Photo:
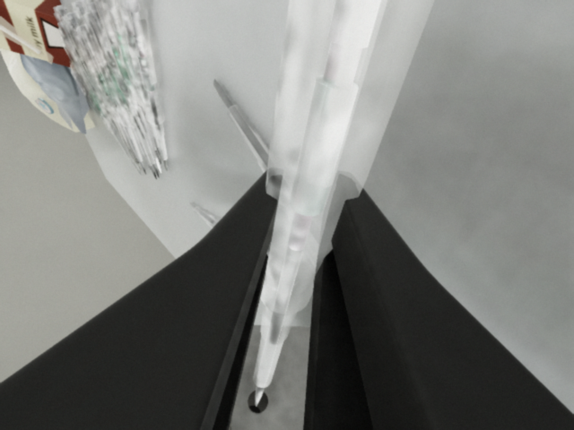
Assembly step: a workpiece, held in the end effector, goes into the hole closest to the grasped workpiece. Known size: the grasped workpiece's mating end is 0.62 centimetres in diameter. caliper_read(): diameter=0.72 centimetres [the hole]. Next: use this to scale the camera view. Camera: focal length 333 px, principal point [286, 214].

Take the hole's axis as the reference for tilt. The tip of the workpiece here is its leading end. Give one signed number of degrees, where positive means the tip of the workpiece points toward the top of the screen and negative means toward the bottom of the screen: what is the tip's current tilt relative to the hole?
-13.1

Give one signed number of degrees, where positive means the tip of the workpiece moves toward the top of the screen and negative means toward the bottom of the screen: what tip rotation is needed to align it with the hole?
13.1

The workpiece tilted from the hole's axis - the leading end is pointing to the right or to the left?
left

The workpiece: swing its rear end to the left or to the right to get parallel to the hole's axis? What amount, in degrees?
left, 1.7°
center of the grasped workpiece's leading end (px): [256, 400]
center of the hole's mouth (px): [257, 401]
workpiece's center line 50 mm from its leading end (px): [277, 319]
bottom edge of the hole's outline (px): [257, 413]
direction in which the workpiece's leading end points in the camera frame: [-0.16, 0.76, 0.62]

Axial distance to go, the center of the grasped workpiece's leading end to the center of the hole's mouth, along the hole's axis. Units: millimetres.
Hard to tell when looking along the axis: about 0 to 5 mm. A look from the side would settle it.
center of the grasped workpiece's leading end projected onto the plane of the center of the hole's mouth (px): [256, 401]
